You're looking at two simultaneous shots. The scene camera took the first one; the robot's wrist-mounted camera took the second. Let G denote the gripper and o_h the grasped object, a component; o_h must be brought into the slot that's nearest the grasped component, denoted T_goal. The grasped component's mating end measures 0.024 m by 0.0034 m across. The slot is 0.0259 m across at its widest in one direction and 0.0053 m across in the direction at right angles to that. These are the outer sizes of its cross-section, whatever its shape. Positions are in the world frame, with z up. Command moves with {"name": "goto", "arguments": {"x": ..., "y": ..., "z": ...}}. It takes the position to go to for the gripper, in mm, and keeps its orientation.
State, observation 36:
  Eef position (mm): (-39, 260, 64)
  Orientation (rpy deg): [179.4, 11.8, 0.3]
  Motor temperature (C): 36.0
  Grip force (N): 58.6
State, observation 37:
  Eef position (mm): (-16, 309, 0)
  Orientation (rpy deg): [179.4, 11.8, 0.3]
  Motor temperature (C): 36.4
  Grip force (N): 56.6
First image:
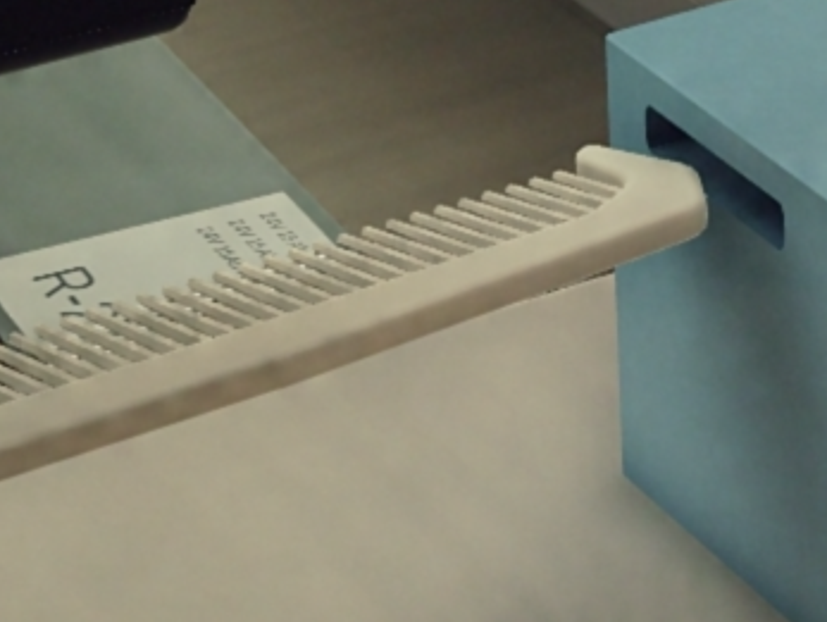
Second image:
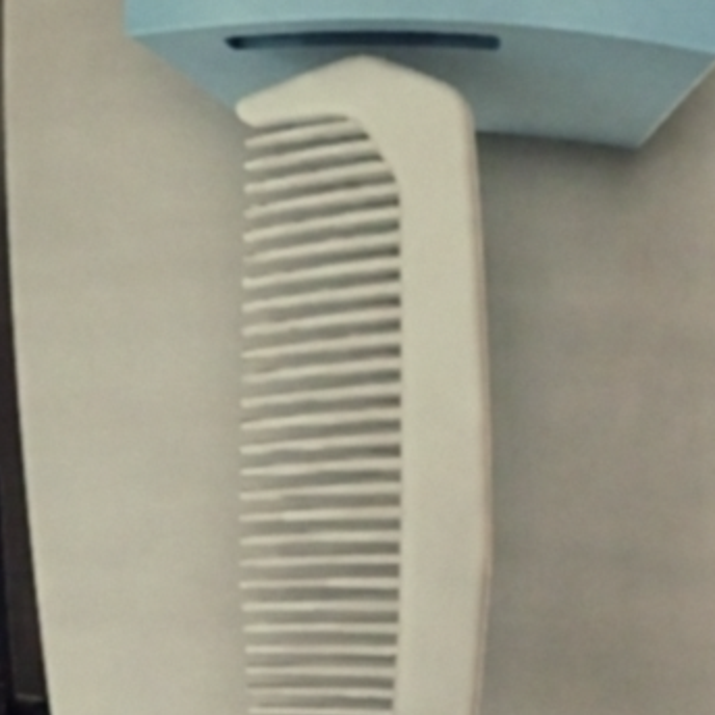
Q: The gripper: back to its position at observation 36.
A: {"name": "goto", "arguments": {"x": -39, "y": 260, "z": 64}}

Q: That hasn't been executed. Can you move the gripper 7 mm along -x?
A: {"name": "goto", "arguments": {"x": -23, "y": 309, "z": 0}}
